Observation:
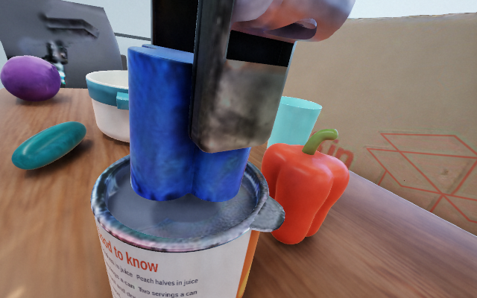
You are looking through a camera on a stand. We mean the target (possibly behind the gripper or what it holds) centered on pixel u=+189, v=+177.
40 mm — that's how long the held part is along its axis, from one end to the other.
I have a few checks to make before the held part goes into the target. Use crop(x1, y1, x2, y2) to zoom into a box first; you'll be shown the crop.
crop(50, 28, 320, 298)
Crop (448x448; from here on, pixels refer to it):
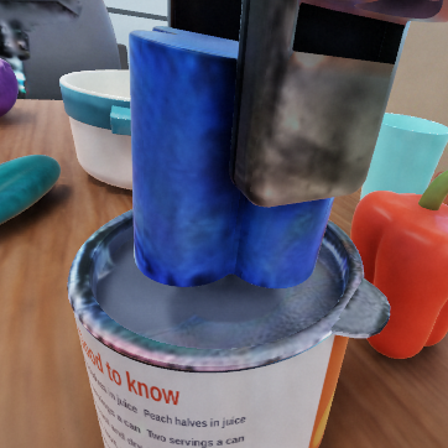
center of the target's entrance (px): (231,247)
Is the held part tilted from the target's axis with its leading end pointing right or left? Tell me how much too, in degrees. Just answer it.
left, 4.3°
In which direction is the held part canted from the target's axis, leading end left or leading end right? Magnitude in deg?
left, 4.3°
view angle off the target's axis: 55.4°
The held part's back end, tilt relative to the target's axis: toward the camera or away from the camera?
toward
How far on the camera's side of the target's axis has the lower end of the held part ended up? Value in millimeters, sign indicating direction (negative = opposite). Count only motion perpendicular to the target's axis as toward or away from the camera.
0
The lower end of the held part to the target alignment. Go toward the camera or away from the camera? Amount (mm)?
0 mm
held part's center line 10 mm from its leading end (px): (235,196)
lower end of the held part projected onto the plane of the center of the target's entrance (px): (230,247)
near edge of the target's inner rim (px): (228,348)
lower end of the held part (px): (231,233)
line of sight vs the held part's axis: 55.7°
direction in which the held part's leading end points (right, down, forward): [-0.22, 0.87, 0.44]
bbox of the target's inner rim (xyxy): [91, 195, 349, 347]
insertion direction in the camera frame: [-0.14, 0.89, 0.43]
